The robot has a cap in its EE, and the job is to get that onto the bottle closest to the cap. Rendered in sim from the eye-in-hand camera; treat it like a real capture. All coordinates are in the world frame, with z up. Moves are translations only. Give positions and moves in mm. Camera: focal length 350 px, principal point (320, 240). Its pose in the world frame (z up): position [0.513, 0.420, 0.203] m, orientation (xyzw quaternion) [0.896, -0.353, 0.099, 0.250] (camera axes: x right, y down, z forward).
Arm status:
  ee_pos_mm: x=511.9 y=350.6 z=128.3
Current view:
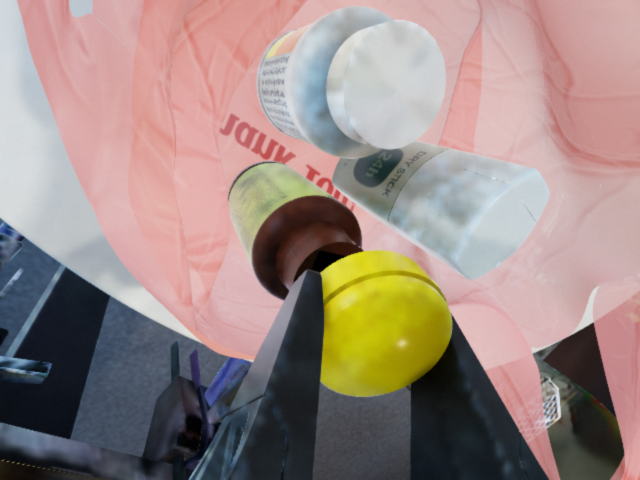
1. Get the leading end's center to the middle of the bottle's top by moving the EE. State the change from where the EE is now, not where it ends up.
x=-2.5 y=-5.0 z=-26.3

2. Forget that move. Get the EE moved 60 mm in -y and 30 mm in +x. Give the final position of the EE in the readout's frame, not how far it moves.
x=541.9 y=290.6 z=128.3
